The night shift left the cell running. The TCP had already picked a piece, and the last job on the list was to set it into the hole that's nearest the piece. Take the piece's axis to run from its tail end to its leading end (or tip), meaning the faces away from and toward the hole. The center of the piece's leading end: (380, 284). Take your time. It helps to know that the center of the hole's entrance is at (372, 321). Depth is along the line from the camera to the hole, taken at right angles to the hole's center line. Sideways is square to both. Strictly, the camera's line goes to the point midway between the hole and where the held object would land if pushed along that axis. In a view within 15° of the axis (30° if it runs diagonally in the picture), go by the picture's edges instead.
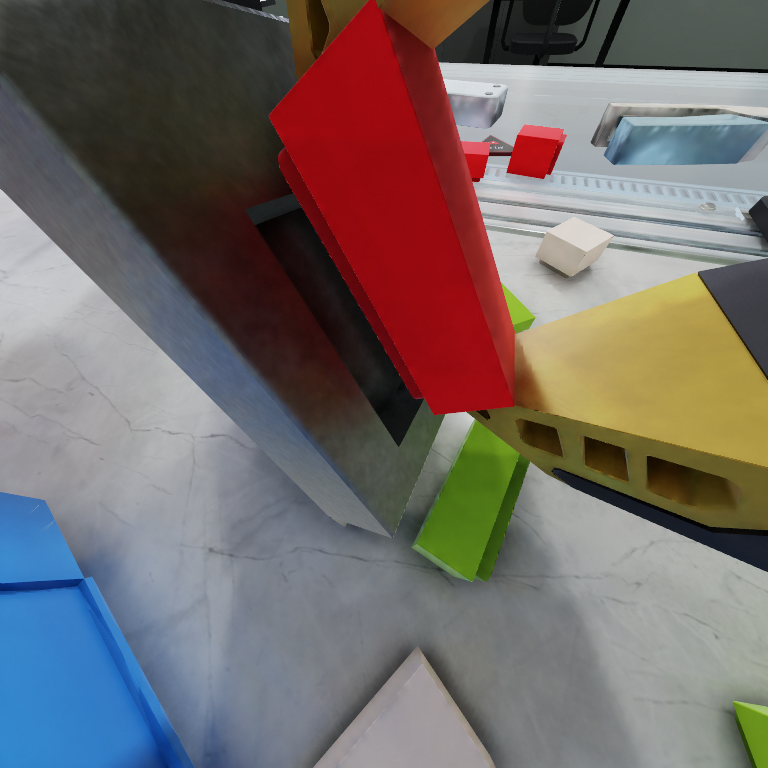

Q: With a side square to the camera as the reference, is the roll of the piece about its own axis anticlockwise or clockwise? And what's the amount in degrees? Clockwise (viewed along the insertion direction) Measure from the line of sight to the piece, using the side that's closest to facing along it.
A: 13° anticlockwise
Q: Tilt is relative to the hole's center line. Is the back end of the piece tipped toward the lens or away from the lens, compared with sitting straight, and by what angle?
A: Away from the lens, 7°
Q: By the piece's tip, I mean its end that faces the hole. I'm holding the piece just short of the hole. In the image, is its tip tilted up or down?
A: Down
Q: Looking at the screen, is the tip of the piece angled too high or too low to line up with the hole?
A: Too low
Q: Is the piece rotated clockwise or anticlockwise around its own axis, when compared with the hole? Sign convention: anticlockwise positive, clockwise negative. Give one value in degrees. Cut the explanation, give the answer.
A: 2
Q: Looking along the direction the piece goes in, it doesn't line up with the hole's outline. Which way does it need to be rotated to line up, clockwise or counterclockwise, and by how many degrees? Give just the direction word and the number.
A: clockwise 2
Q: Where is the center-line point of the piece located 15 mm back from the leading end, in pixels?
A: (436, 259)
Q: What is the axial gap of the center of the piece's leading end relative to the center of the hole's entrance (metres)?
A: 0.0056
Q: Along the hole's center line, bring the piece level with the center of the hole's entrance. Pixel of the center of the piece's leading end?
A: (363, 290)
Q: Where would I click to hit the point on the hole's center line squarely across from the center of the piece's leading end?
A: (388, 316)
